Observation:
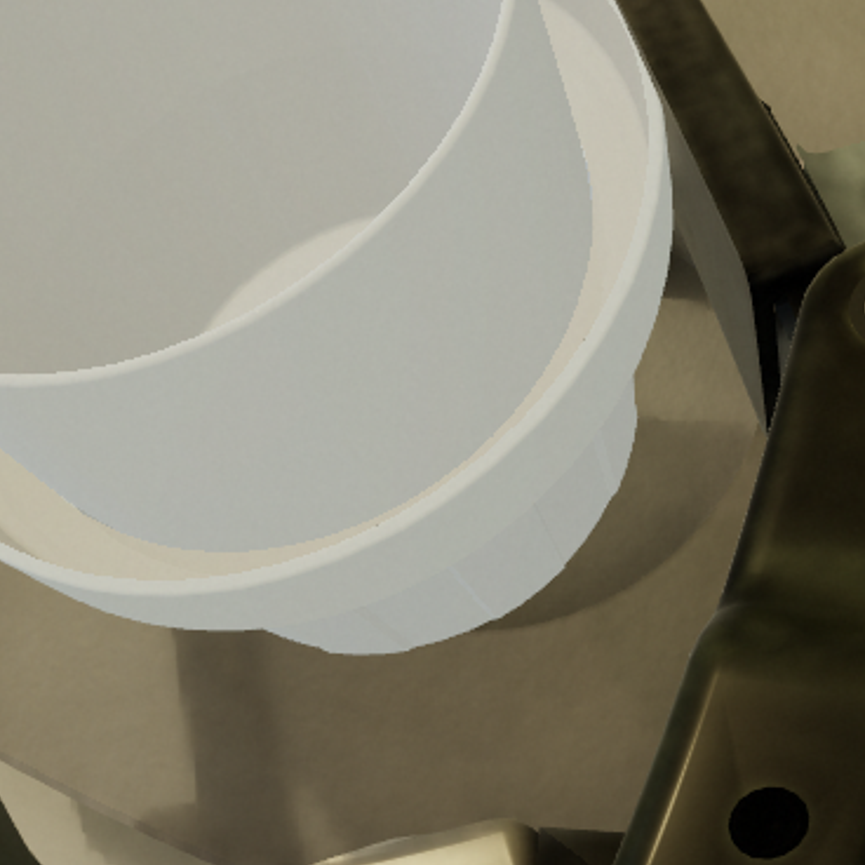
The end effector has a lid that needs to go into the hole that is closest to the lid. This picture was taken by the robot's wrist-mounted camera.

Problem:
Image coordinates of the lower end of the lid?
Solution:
[385, 413]

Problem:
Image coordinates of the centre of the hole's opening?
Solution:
[485, 352]

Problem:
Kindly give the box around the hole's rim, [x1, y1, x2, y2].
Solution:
[229, 114, 767, 630]

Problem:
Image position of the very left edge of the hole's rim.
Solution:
[228, 386]

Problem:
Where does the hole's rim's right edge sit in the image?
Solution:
[765, 301]

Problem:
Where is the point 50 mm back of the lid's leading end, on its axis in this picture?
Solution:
[208, 153]

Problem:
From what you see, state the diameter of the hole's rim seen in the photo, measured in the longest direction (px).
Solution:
557 px

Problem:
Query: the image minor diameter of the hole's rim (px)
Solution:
497 px

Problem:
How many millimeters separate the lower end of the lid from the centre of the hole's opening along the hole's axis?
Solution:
5 mm

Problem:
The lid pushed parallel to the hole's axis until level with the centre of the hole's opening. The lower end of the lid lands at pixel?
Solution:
[400, 427]

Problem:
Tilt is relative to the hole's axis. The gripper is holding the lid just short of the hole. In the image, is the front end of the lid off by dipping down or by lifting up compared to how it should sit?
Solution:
down

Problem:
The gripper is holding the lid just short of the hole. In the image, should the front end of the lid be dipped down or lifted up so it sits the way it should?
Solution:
up

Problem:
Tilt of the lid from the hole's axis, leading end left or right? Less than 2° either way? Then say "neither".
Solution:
neither

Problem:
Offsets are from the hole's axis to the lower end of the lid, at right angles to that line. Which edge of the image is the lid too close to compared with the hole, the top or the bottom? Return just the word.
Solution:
bottom

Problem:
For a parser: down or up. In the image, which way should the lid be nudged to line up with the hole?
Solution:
up

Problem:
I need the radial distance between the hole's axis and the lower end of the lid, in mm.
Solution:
14 mm
